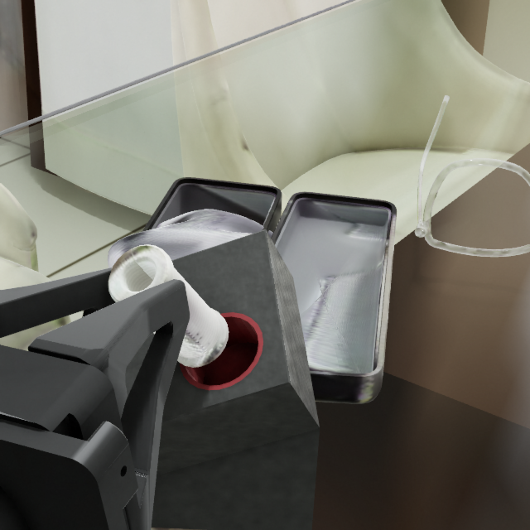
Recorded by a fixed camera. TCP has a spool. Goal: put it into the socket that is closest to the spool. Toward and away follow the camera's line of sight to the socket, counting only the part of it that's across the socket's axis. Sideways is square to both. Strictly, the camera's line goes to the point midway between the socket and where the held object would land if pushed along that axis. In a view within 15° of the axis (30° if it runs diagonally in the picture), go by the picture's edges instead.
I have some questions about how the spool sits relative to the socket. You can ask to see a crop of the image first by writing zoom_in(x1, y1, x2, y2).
zoom_in(90, 250, 310, 470)
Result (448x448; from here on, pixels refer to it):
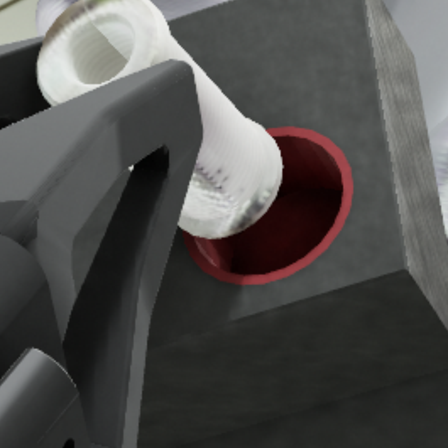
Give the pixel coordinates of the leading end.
(225, 181)
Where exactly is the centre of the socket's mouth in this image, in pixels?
(266, 204)
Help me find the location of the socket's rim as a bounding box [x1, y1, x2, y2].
[191, 135, 343, 275]
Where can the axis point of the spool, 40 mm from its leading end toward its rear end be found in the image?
(121, 78)
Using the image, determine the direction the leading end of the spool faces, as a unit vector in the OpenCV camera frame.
[0.35, 0.45, 0.82]
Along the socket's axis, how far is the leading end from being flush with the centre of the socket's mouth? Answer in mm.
3.2 mm
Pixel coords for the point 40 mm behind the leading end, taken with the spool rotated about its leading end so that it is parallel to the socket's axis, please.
(126, 47)
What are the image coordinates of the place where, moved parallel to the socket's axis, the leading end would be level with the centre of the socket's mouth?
(232, 191)
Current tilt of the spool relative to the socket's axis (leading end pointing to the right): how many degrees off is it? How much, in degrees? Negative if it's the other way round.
5
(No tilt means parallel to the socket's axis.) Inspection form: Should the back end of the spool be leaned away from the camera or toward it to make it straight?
The back end should be leaned 6° away from the camera.
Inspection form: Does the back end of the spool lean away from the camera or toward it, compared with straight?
The back end leans 6° toward the camera.
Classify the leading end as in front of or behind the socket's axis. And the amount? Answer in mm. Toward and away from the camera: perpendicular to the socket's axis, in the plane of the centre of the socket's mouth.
Behind, 6.7 mm
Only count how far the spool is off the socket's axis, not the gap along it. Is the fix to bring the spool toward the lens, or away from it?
Toward the lens, 6.7 mm.
